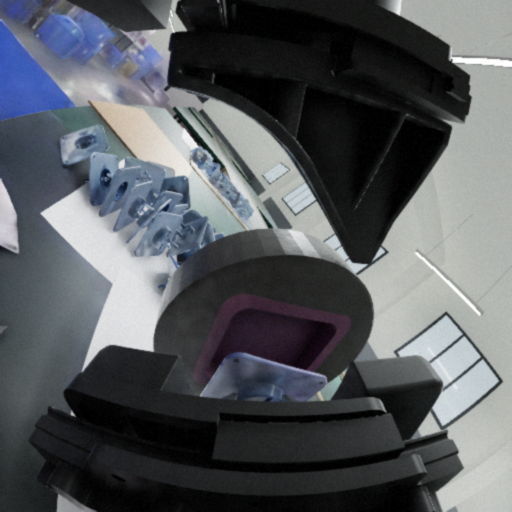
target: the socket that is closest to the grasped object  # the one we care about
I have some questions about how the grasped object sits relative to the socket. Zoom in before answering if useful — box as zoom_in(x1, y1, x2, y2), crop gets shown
zoom_in(140, 240, 370, 470)
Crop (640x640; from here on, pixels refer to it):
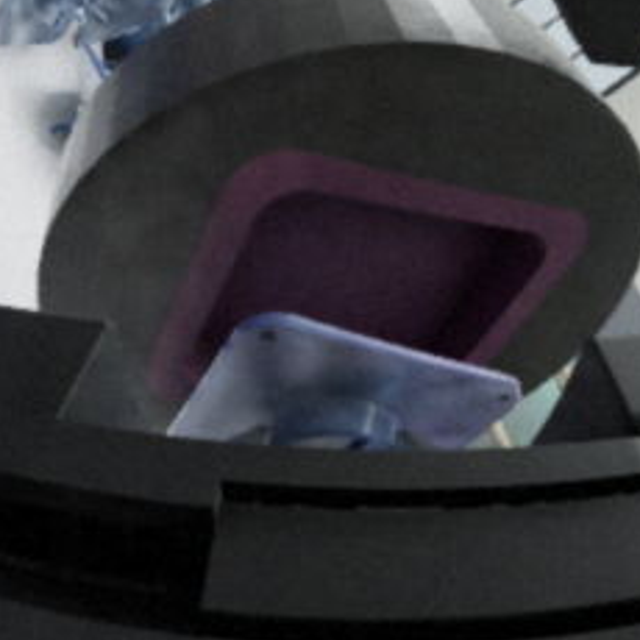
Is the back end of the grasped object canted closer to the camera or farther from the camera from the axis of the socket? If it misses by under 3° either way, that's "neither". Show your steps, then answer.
Leading end at (335, 420)
10 mm back along its center line: (334, 457)
If it were straight, that would be at (342, 457)
The difference has a component of 0.8 px closer to the camera
At about 1.94 px/mm, that's 0.8 / 1.94 = 0.4 mm
Its back end leans asin(0.4 / 10) = 2° that way, so its leading end points farther from the camera
Answer: neither
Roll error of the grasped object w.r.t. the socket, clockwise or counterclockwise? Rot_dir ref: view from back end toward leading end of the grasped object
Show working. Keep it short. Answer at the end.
Across its leading end, its midline runs from (199, 382) to (455, 446)
Matched to the socket, that would run from (197, 385) to (458, 444)
So it's rolled about 2° clockwise
Answer: Clockwise
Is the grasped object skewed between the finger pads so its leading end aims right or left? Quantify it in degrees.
Left, 1°
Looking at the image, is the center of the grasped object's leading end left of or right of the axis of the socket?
Left
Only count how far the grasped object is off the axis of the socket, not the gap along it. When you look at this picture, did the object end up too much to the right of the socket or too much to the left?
left
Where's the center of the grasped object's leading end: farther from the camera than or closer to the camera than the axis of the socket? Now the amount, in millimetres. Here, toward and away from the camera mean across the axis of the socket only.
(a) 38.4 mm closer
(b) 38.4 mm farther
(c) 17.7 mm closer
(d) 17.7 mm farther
d
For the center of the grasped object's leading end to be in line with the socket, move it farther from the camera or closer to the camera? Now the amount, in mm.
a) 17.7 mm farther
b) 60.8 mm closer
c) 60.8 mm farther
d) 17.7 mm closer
d
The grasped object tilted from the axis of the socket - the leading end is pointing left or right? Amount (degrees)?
Right, 10°
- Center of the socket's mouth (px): (362, 321)
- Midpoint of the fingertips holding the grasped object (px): (328, 443)
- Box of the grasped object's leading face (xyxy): [160, 298, 535, 497]
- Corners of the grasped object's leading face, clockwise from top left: (253, 298), (535, 377), (390, 497), (160, 441)
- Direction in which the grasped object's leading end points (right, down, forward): [0.03, -0.48, 0.88]
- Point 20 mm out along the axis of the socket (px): (380, 394)
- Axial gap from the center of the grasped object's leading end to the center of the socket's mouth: 13.8 mm
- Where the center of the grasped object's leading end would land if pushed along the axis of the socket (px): (325, 373)
